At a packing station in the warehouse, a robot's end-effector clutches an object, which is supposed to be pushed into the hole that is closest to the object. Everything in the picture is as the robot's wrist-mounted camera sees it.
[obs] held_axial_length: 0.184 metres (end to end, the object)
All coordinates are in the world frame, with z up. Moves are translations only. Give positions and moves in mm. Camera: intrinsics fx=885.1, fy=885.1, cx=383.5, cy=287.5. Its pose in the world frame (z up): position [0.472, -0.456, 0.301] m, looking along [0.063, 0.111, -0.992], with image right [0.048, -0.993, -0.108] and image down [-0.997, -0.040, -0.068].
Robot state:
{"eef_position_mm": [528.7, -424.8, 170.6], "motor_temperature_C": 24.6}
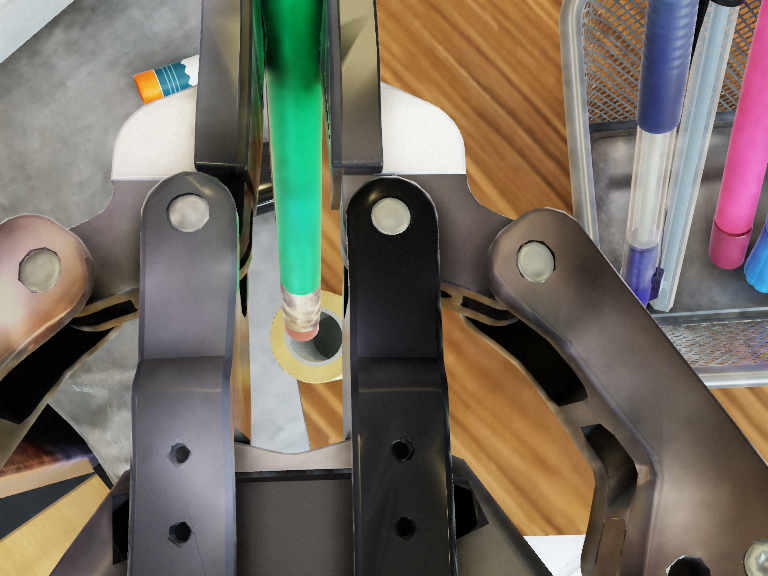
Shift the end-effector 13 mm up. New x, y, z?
[528.7, -424.8, 183.6]
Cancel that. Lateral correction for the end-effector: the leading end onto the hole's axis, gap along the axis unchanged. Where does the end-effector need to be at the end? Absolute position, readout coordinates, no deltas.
[526.9, -424.2, 170.6]
